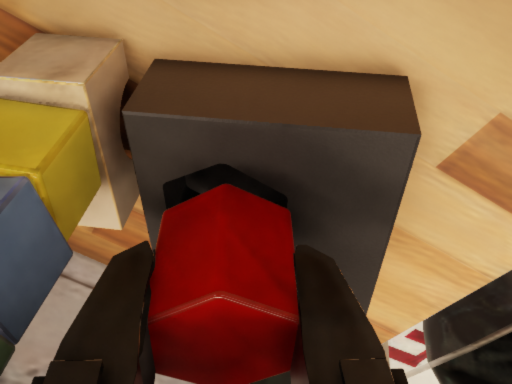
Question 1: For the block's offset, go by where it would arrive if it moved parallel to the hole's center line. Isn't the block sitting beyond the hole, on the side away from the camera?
No
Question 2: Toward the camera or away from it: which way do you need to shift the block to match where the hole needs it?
Away
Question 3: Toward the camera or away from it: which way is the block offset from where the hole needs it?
Toward
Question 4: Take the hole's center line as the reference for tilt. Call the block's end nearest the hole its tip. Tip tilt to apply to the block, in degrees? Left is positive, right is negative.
-9°
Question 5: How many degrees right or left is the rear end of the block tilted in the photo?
9° right.
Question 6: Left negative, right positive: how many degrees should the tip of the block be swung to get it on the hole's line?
9°
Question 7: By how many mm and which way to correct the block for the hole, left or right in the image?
2.2 mm left
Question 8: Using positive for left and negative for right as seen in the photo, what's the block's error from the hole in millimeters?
-2.2 mm
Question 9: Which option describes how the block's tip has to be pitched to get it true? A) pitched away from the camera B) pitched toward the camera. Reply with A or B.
B
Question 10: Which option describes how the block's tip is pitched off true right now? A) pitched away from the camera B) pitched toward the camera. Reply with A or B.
A
